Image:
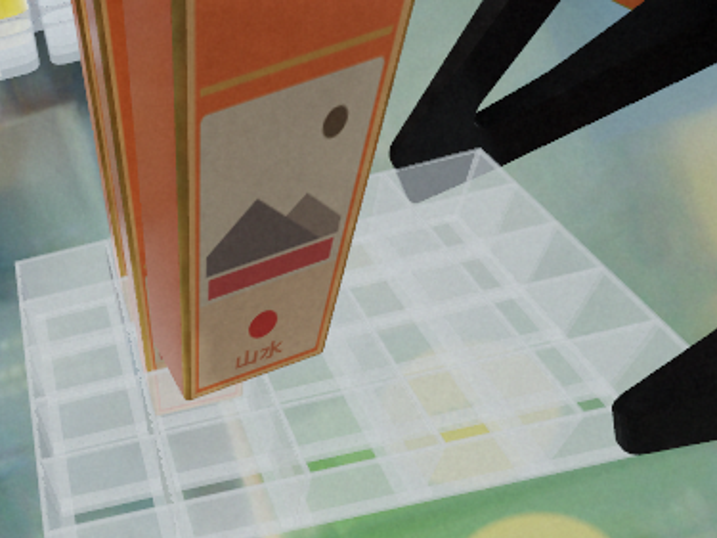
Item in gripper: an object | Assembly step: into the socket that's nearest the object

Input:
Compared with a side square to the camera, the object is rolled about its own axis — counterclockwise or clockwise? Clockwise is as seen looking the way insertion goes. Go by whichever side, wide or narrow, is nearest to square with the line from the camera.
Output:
counterclockwise
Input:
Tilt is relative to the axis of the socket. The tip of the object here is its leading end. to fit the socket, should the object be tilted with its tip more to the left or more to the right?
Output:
right
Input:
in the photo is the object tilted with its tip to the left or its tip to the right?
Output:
left
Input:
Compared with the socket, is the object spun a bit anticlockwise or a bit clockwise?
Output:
anticlockwise
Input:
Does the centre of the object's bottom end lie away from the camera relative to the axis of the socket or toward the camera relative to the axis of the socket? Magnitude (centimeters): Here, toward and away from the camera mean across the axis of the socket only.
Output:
toward, 0.04 cm
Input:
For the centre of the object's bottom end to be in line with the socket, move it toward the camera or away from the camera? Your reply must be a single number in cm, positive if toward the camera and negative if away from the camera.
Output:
-0.04
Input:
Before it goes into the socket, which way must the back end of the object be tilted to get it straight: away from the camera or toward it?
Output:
The back end must be tilted 4.1° away from the camera.
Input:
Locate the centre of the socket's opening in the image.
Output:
[229, 453]
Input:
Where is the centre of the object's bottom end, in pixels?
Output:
[235, 347]
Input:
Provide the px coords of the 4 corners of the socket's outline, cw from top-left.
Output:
[160, 435], [277, 409], [304, 473], [178, 501]
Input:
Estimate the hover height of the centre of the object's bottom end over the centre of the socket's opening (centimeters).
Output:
2.00 cm
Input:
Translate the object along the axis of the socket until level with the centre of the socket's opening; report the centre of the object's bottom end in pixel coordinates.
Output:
[232, 455]
